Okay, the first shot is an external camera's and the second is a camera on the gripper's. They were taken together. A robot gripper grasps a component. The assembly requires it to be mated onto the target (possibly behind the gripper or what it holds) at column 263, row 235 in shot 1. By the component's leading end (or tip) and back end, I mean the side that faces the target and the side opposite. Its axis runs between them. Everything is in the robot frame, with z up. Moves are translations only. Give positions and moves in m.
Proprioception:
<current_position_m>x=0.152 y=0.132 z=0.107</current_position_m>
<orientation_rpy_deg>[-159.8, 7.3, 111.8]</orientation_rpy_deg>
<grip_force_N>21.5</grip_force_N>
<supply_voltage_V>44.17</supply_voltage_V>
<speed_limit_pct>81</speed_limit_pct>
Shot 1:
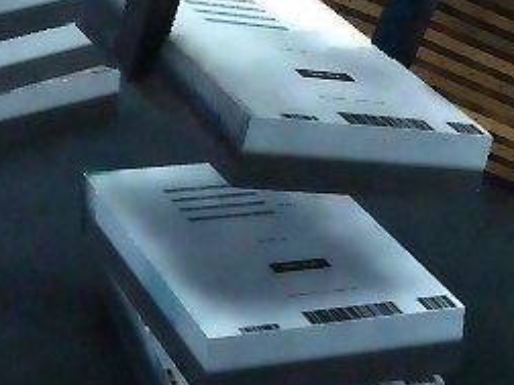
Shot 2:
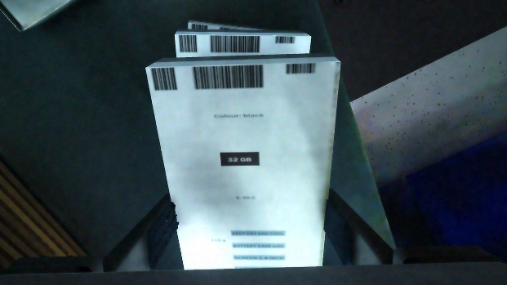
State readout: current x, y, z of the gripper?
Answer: x=0.152 y=0.132 z=0.107
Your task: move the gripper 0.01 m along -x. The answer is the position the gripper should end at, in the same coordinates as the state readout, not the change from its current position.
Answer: x=0.142 y=0.132 z=0.107
